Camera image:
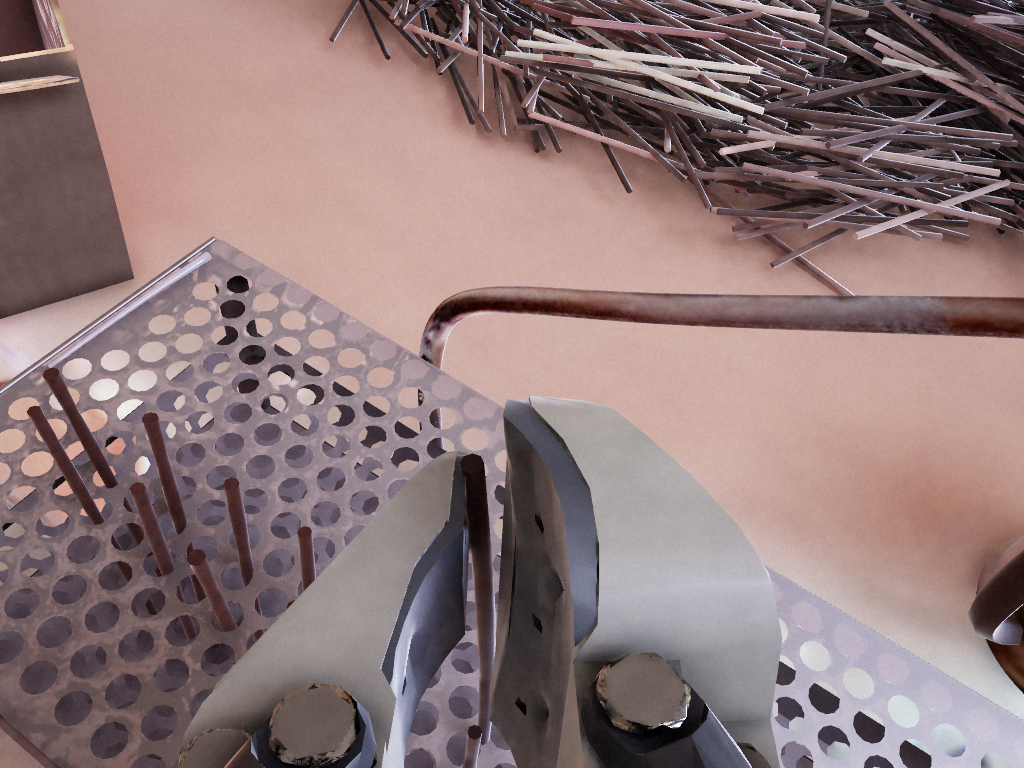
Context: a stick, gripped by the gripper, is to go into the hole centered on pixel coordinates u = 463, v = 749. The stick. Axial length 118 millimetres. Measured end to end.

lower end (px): (483, 738)
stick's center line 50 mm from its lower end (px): (480, 659)
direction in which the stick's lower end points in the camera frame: [-0.01, 0.61, 0.79]
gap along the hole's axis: 1 mm
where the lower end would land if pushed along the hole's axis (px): (483, 740)
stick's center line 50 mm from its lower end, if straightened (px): (503, 658)

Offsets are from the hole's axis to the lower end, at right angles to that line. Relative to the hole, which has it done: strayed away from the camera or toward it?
away

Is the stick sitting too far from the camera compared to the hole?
Yes

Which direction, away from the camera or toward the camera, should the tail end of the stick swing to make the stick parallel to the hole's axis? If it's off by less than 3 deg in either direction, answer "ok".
ok

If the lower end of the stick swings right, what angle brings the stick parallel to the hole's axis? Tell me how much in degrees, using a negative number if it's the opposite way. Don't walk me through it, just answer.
-5

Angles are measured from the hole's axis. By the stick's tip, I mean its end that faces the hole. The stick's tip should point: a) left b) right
a
